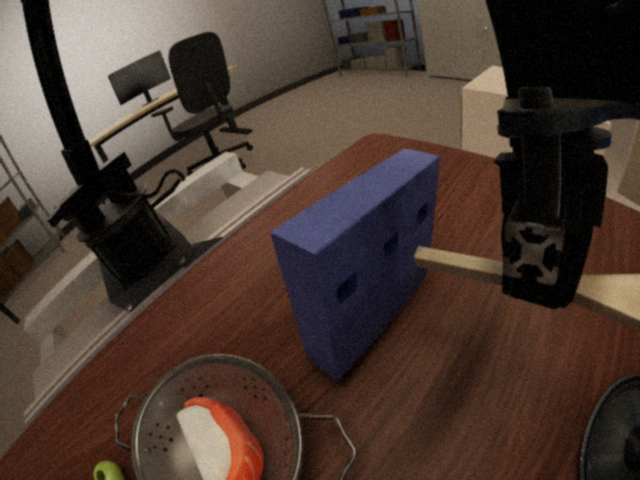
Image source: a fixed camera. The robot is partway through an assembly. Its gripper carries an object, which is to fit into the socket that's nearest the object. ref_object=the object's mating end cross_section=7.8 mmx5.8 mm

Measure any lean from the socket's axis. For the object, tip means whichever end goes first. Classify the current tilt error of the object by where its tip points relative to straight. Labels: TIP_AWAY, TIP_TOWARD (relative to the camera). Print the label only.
TIP_AWAY
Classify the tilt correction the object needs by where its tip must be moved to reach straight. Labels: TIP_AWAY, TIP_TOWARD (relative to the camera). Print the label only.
TIP_TOWARD
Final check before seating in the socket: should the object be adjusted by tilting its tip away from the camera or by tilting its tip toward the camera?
It should be adjusted by tilting its tip 9° toward the camera.
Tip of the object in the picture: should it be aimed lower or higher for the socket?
higher
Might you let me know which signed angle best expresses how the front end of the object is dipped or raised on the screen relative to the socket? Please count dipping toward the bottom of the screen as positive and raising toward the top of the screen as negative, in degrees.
+10°
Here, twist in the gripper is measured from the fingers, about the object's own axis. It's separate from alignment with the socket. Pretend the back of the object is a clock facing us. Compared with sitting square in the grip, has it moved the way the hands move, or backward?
It has moved backward, 11°.
